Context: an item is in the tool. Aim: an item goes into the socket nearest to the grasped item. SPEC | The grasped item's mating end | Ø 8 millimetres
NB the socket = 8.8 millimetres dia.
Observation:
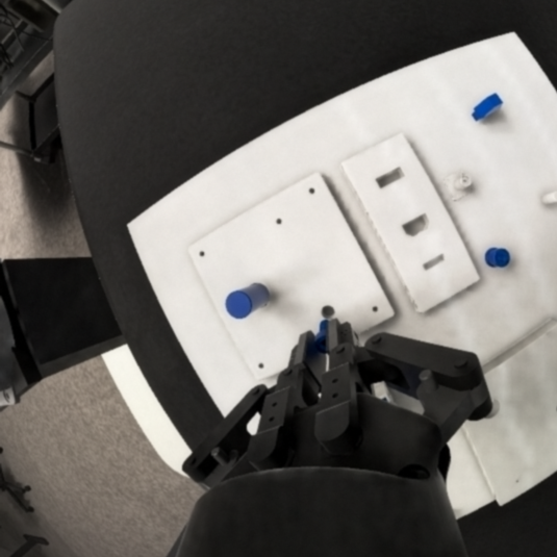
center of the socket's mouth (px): (328, 312)
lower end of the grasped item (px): (325, 324)
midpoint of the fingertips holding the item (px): (326, 344)
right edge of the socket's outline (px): (334, 312)
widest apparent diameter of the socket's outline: 13 px
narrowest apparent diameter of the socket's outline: 13 px
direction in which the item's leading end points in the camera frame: [-0.02, -0.23, 0.97]
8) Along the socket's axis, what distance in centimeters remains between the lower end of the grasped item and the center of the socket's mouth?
Hard to tell when looking along the axis: roughly 0.00 to 1.50 cm. A look from the side would help.
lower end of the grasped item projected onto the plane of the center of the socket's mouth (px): (326, 323)
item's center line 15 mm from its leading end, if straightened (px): (324, 330)
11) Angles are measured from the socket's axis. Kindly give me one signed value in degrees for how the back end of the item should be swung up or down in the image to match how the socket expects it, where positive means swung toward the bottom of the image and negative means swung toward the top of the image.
-12°
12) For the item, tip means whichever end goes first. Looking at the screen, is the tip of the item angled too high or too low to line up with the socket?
Too high
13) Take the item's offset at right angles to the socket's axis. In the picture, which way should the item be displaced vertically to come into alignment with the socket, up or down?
Up
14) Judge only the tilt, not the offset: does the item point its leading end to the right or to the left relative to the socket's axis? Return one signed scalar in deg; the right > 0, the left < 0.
-3
